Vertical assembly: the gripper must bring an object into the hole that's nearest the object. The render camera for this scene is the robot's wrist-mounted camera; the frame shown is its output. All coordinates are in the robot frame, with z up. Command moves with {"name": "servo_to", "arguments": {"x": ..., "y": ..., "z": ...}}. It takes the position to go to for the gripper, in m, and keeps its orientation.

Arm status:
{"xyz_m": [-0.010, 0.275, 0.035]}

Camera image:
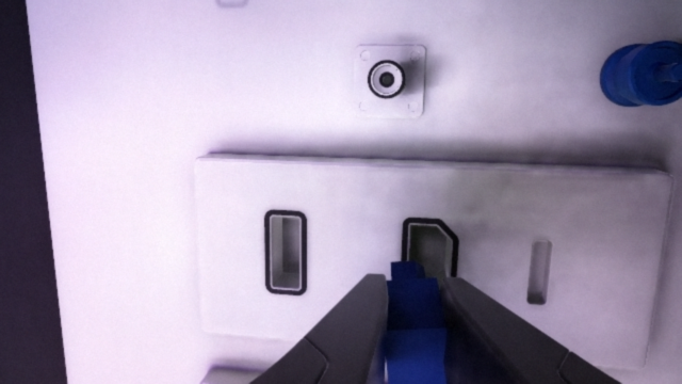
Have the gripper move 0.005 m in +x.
{"name": "servo_to", "arguments": {"x": -0.005, "y": 0.275, "z": 0.035}}
